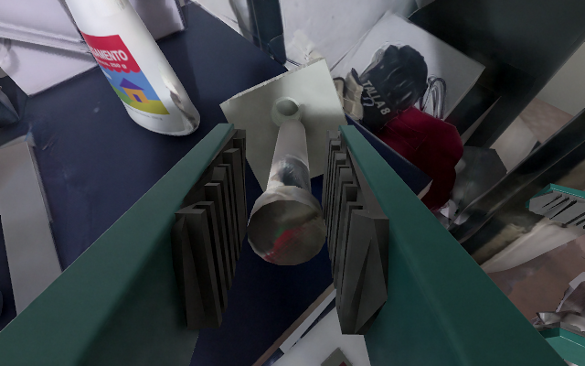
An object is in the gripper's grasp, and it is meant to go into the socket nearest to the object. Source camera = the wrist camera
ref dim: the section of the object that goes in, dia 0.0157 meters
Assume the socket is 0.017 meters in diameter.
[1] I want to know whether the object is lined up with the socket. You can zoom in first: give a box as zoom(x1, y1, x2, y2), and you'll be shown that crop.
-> zoom(250, 80, 360, 190)
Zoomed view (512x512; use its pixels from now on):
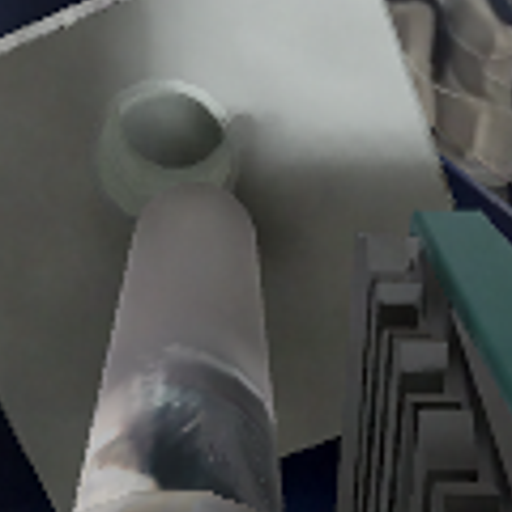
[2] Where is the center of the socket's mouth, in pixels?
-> [163, 158]
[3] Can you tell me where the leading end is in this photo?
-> [194, 241]
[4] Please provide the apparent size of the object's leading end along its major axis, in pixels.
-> 122 px
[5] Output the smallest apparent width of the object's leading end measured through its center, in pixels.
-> 116 px
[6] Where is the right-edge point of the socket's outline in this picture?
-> [230, 158]
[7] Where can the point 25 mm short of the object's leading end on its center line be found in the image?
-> [191, 299]
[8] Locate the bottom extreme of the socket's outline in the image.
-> [163, 224]
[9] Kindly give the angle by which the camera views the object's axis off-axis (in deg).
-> 15 deg
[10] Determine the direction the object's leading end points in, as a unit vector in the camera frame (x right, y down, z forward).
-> [0.01, -0.43, 0.90]
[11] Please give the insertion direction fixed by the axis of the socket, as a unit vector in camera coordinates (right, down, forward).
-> [0.02, -0.40, 0.91]
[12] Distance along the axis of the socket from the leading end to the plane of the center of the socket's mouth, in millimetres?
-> Hard to tell when looking along the axis: probably 0 to 5 mm. A side view would settle it.
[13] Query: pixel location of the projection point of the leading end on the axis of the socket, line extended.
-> [162, 160]
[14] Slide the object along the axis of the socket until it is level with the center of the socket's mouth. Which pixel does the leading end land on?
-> [195, 237]
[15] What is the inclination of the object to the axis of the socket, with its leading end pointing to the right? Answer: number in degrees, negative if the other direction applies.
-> -1
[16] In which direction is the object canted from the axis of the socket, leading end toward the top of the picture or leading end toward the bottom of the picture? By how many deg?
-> up, 1 deg
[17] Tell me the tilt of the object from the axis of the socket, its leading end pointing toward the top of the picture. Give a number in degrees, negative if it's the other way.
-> +1
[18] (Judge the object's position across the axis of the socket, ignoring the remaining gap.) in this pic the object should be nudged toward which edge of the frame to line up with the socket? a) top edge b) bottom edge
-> a
